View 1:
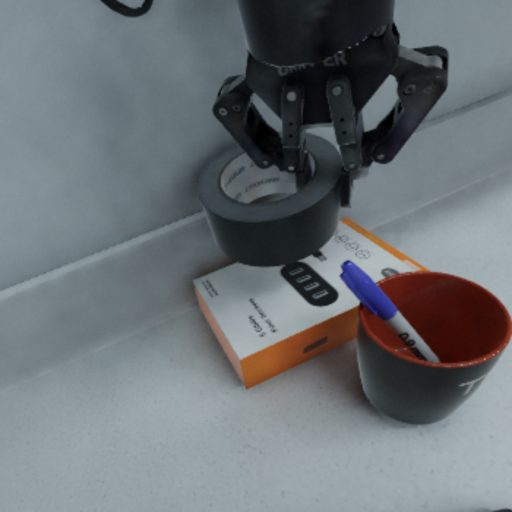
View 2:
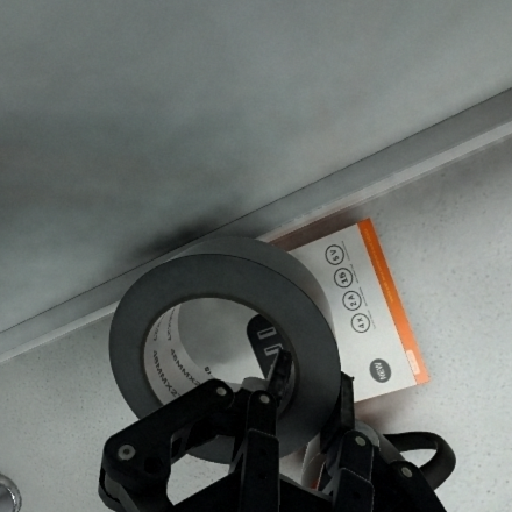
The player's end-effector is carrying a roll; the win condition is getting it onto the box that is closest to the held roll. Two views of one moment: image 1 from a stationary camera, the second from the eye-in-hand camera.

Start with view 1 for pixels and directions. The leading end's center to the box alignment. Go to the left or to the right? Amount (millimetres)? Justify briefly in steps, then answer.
Leading end at (273, 219), box at (301, 276)
Gap along the axis ≈ 53.7 mm
Pushed straight on, it lands at (278, 266)
Its miss has a component of 22.2 px to the left
Scale that way ≈ 1.01 px/mm
Offset = 22.2 / 1.01 = 22.0 mm
Final answer: right, 22.0 mm

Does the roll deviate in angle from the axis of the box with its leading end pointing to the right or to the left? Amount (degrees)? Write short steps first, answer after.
Leading end at (273, 219)
50 mm back along its center line: (266, 172)
If it were straight, that would be at (268, 166)
The difference has a component of 1.6 px to the left
At about 1.23 px/mm, that's 1.6 / 1.23 = 1.3 mm
Its tail end leans asin(1.3 / 50) = 1° that way, so its leading end points to the right
Final answer: right, 1°

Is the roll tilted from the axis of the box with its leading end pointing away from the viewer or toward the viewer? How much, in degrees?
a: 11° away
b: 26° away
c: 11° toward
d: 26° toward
a

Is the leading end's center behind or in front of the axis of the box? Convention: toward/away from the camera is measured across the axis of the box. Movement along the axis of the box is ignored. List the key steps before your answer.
View 1: leading end at (273, 219), box at (301, 276)
View 2: leading end at (235, 330), box at (271, 345)
Let g be the gap along the axis, d the offset away from view 1's camera, and s the offset to the right in view 1
s ≈ -22.0 mm
In view 1 it looks 54.1 mm out along the axis: 0.78 g + 0.63 d + 0.02 s = 54.1
In view 2 it looks -4.1 mm out along the axis: 0.26 g - 0.96 d - 0.08 s = -4.1
Solving: g = 53.3 mm, d = 20.5 mm
Final answer: behind
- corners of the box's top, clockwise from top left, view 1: (191, 280), (346, 216), (432, 271), (238, 360)
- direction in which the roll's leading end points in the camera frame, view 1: [0.23, 0.54, 0.81]
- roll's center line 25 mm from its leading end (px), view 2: (226, 348)
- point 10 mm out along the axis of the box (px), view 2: (270, 348)
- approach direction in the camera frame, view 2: [0.21, -0.16, 0.96]
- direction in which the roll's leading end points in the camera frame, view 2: [0.25, -0.35, 0.91]
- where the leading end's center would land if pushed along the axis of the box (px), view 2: (245, 315)

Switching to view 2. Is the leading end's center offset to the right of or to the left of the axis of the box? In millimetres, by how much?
left, 20.3 mm

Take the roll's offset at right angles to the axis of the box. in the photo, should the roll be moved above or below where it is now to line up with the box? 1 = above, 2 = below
2
